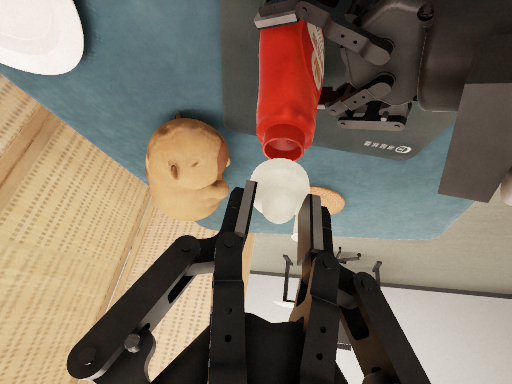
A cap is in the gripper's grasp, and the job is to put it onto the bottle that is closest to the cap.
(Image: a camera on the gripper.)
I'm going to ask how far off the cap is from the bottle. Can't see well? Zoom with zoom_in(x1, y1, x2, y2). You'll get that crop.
zoom_in(210, 100, 370, 260)
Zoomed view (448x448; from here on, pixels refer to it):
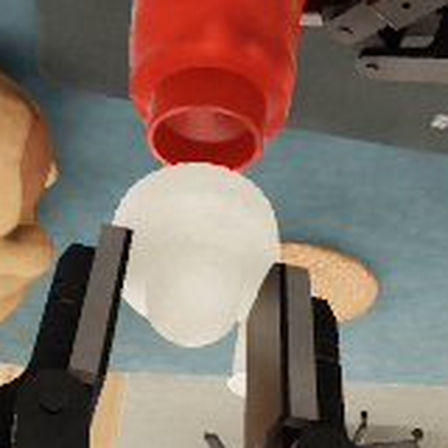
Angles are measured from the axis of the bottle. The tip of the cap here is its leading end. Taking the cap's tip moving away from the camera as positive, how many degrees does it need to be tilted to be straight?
-27.8°
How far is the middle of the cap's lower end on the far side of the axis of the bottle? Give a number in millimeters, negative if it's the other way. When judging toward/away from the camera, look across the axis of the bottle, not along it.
0.0
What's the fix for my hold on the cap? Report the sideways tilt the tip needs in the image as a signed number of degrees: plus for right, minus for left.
2.7°
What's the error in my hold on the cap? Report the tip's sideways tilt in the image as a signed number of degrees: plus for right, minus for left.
-2.7°
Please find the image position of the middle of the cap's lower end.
[194, 234]
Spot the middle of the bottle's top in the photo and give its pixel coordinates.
[204, 143]
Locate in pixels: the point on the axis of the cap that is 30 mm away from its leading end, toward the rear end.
[191, 316]
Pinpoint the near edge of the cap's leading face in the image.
[200, 161]
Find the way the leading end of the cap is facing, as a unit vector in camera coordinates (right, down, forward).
[0.09, -0.57, 0.81]
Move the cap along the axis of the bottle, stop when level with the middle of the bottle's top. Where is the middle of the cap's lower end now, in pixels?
[204, 143]
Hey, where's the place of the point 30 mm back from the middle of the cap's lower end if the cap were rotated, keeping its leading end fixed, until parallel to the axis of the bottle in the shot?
[180, 354]
